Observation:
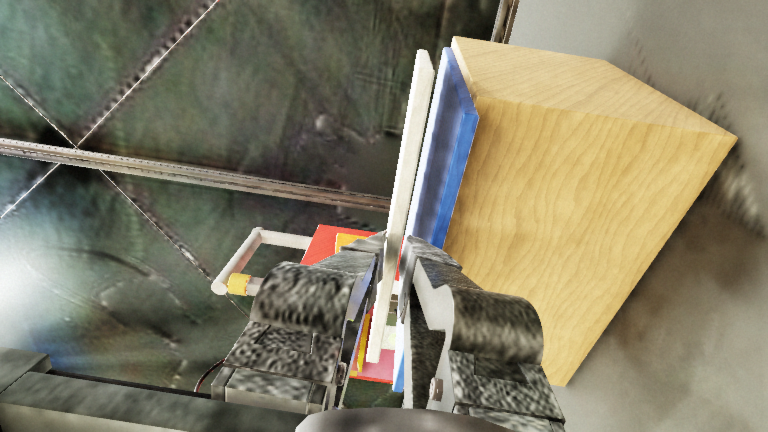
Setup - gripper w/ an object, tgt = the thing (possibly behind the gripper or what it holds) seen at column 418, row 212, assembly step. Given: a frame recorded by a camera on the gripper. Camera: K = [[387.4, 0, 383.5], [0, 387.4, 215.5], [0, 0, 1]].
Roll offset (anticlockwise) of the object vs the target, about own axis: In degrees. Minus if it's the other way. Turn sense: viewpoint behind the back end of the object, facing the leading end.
6
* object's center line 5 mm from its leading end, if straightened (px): [395, 195]
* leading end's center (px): [405, 196]
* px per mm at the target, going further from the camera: 0.2
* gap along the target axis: 11.5 mm
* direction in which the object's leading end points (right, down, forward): [0.99, 0.17, -0.01]
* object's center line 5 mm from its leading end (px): [395, 195]
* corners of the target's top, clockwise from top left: [443, 45], [463, 112], [392, 393], [401, 252]

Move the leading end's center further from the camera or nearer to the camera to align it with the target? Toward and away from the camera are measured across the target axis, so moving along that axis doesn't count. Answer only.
further
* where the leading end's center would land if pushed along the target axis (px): [427, 200]

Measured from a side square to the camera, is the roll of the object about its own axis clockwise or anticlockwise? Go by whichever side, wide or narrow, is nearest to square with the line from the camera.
clockwise
